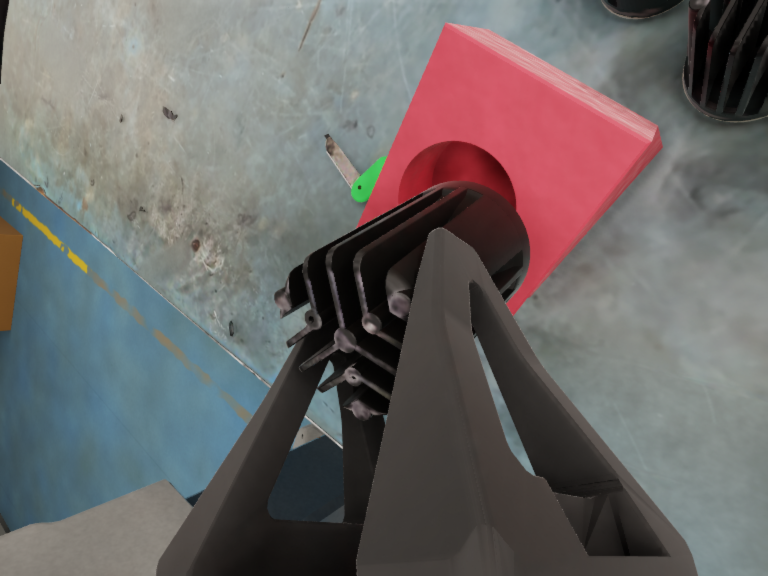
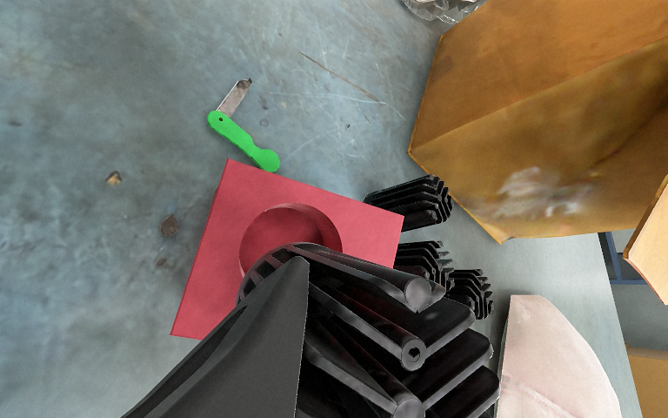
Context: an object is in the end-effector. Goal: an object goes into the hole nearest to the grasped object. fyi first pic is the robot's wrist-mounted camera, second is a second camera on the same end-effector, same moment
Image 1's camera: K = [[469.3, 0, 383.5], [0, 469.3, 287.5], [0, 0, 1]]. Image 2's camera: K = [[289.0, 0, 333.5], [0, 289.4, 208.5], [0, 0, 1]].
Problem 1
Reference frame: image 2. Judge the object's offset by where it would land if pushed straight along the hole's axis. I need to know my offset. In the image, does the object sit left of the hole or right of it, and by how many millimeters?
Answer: Left of it, 3 mm

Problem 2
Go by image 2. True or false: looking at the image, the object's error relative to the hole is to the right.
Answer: False

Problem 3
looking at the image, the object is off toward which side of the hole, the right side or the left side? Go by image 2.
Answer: the left side

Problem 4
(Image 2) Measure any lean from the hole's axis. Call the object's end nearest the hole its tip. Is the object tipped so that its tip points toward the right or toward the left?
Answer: Its tip points toward the left.

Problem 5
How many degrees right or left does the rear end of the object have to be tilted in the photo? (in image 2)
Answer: 2° left.

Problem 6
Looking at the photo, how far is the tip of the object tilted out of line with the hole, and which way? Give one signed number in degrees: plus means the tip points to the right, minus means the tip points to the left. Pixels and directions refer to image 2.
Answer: -2°

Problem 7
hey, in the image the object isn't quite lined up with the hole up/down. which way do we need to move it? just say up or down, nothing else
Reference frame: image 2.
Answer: up
